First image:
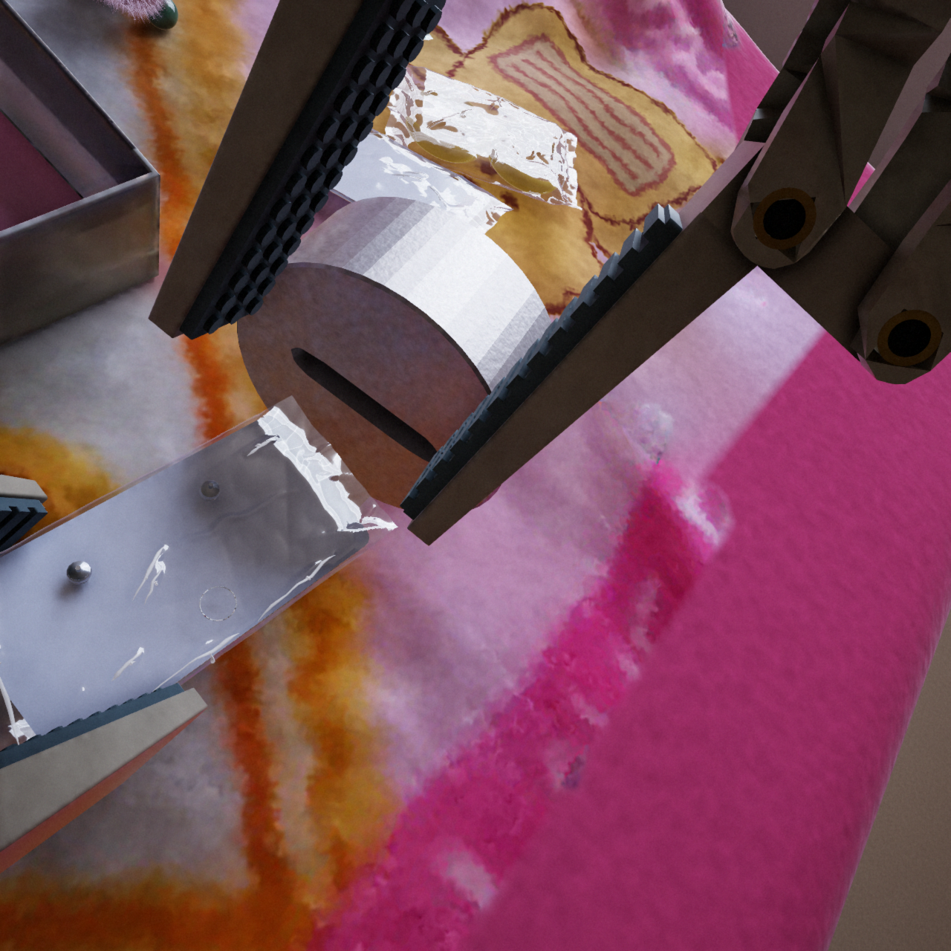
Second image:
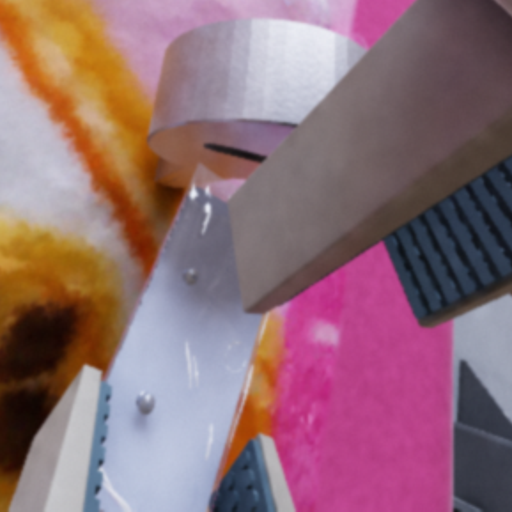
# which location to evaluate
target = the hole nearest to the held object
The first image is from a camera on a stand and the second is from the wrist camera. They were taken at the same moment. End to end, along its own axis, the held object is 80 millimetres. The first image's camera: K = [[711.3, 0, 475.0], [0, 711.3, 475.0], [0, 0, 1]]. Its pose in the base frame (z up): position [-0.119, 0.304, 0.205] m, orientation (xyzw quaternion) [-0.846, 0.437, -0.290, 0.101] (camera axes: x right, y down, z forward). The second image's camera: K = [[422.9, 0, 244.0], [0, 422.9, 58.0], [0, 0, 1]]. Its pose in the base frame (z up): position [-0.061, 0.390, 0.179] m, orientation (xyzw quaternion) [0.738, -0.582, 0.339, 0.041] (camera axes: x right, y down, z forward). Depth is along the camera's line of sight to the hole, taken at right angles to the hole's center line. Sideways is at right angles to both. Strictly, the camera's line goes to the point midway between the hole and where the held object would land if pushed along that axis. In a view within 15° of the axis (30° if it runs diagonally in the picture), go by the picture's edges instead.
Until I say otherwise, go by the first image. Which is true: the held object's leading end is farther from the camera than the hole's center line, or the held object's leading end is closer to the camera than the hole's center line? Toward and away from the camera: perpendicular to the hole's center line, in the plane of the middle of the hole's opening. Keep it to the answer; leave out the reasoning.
Farther
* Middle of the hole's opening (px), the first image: (365,406)
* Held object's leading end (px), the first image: (344,460)
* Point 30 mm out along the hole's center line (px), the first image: (281,504)
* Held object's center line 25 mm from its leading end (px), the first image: (248,519)
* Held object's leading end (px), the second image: (248,191)
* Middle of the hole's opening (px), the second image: (262,159)
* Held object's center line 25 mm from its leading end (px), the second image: (217,276)
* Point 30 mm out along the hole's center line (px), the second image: (253,273)
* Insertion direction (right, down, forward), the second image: [0.09, -0.89, 0.45]
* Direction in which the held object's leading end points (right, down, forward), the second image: [0.34, -0.77, 0.54]
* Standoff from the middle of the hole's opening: 7.8 mm
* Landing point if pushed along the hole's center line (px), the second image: (250,166)
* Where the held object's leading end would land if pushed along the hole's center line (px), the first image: (363,438)
